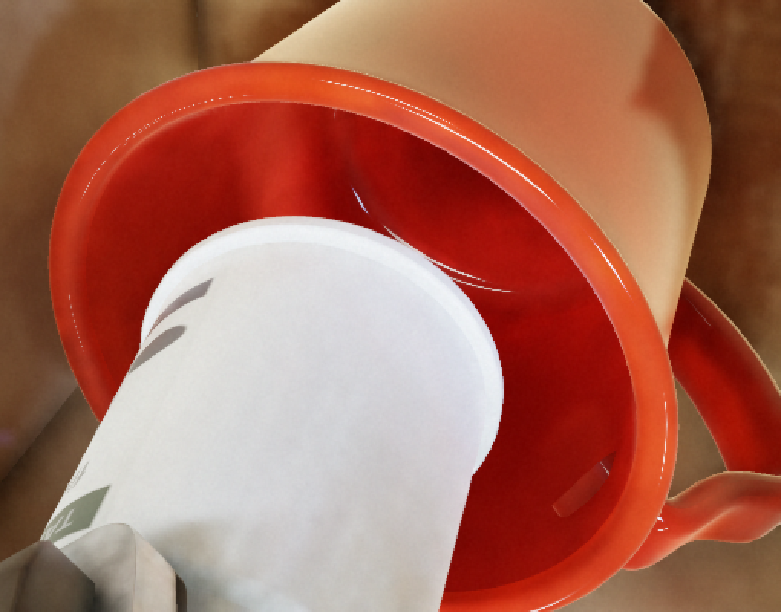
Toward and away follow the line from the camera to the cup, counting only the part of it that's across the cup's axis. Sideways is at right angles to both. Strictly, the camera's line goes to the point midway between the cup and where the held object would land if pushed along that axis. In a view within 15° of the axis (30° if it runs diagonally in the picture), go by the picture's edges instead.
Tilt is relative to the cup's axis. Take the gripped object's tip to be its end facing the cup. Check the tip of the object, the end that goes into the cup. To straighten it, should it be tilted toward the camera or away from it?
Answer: Toward the camera

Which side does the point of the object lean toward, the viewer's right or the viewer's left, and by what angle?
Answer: The viewer's left, 9°

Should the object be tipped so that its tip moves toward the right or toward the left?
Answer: Its tip should move toward the right.

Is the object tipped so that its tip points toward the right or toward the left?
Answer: Its tip points toward the left.

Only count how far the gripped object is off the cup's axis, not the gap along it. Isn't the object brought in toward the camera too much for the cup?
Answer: Yes
